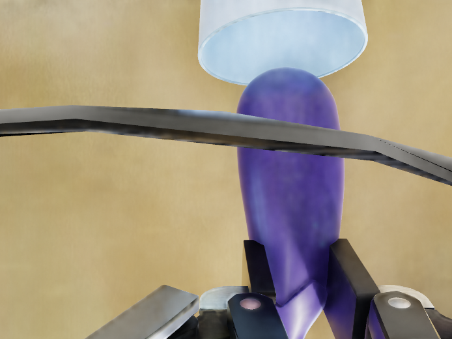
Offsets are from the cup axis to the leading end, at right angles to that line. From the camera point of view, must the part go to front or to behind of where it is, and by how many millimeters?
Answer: To front, 7 mm

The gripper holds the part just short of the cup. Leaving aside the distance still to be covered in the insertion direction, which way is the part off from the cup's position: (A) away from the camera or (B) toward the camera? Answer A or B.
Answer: A

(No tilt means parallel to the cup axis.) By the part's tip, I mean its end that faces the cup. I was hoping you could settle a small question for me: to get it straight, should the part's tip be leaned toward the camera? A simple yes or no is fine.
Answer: No

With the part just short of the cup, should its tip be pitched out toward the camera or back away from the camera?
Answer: Back away from the camera
